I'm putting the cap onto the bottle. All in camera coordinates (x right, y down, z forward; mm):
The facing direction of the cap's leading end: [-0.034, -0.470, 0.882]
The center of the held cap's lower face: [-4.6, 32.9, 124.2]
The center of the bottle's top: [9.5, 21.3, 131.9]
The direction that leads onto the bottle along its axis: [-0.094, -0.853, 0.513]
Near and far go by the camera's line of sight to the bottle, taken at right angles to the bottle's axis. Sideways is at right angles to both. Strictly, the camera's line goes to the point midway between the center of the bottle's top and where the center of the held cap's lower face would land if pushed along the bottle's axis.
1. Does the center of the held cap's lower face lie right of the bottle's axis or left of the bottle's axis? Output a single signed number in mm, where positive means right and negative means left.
-15

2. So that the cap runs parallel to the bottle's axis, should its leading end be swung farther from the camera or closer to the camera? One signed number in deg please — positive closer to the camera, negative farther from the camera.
31

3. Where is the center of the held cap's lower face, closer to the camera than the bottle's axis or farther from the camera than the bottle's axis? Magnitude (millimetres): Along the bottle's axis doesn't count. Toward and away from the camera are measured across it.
1 mm closer

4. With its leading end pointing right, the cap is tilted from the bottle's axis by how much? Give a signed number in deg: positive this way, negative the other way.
1
